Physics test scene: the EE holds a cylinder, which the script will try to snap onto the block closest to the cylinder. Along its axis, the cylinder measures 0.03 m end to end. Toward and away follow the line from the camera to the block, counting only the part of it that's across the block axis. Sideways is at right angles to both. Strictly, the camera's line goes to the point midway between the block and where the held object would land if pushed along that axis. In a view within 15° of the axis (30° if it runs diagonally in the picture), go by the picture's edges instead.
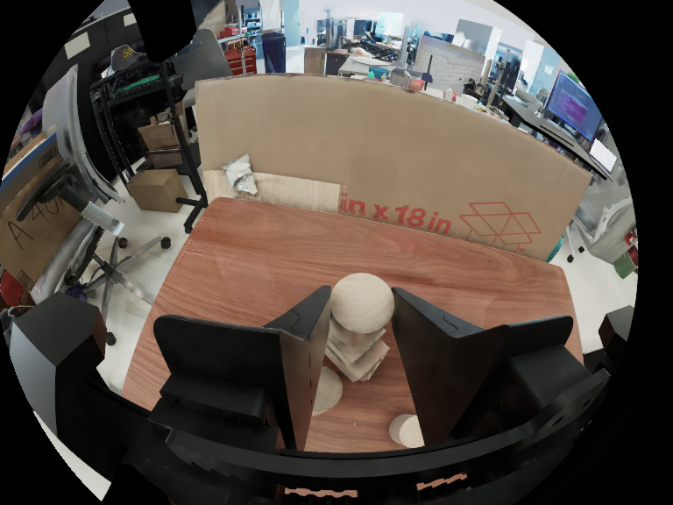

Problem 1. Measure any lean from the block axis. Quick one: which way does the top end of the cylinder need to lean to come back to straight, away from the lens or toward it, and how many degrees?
Away from the lens, 2°
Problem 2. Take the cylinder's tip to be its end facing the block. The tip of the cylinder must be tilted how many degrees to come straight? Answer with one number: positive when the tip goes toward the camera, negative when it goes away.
+2°
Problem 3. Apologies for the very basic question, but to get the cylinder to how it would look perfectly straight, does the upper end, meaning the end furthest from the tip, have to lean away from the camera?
Yes
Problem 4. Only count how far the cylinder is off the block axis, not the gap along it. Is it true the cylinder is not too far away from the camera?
No
